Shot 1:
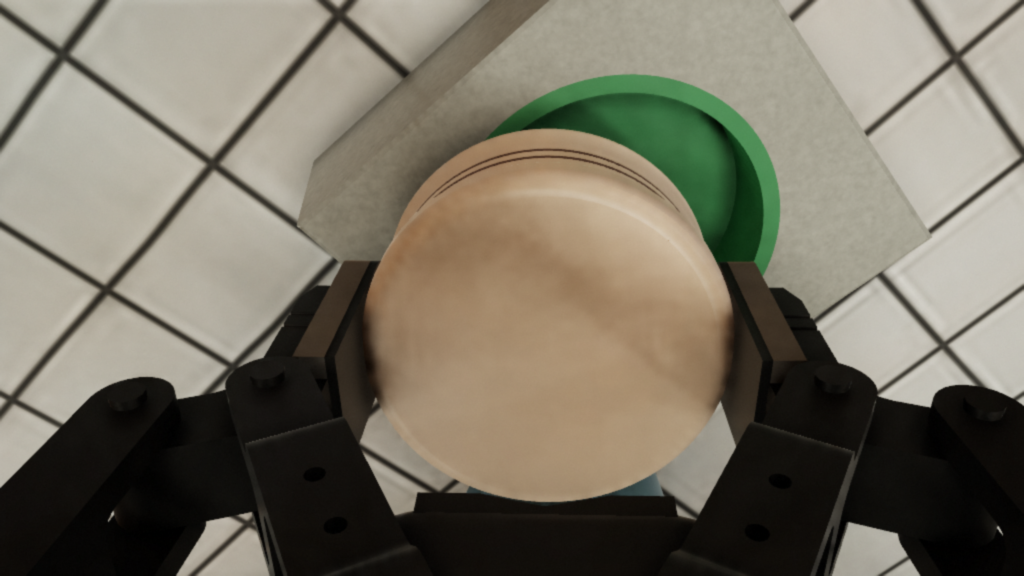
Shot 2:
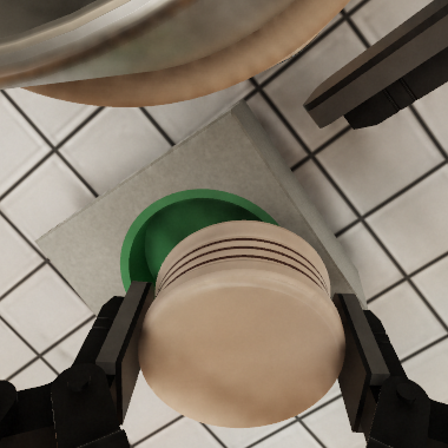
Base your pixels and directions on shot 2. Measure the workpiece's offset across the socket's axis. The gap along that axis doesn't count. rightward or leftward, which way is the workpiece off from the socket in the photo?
rightward
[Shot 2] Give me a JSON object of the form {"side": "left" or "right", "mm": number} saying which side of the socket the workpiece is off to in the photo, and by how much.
{"side": "right", "mm": 16}
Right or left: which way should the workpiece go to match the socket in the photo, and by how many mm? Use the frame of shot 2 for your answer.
Left, 16 mm
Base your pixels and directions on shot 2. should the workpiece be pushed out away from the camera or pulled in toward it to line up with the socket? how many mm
pushed out away from the camera, 5 mm
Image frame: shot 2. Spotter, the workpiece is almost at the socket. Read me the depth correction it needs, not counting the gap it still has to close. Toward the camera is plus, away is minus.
-5 mm
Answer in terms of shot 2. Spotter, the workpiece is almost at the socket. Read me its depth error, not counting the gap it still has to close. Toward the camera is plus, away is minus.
+5 mm
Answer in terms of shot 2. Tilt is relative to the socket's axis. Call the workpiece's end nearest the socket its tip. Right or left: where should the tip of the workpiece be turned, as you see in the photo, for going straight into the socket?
right
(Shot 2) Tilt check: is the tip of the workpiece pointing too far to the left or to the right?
left
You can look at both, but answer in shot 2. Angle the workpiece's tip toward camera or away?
away
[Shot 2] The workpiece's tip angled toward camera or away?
toward
